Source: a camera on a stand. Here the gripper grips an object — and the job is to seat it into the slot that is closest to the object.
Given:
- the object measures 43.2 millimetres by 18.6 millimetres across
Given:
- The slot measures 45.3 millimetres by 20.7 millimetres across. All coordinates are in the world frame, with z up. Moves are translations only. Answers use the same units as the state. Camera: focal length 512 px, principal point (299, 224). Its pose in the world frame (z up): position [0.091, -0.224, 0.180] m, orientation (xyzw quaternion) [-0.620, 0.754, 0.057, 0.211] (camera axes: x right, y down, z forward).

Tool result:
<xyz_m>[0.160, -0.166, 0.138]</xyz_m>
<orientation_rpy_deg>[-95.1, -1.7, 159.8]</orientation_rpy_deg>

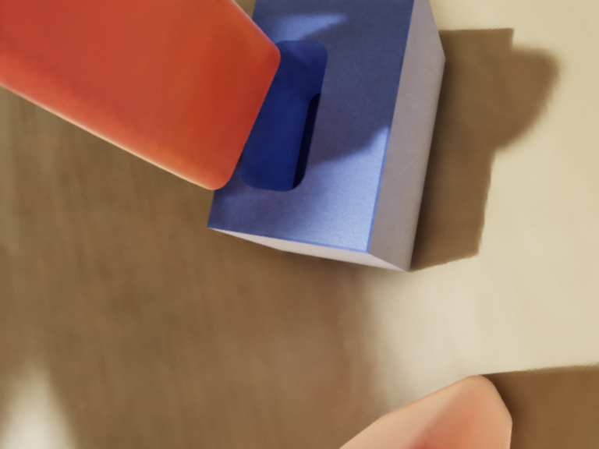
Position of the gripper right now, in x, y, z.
[0.160, -0.166, 0.138]
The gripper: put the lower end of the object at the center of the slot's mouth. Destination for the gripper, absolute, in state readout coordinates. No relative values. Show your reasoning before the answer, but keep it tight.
Now at [0.160, -0.166, 0.138]
Move by [0.001, -0.011, -0.012]
x: 0.160 + 0.001 = 0.161
y: -0.166 - 0.011 = -0.177
z: 0.138 - 0.012 = 0.126
Answer: [0.161, -0.177, 0.126]
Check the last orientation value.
[-95.1, -1.7, 159.8]
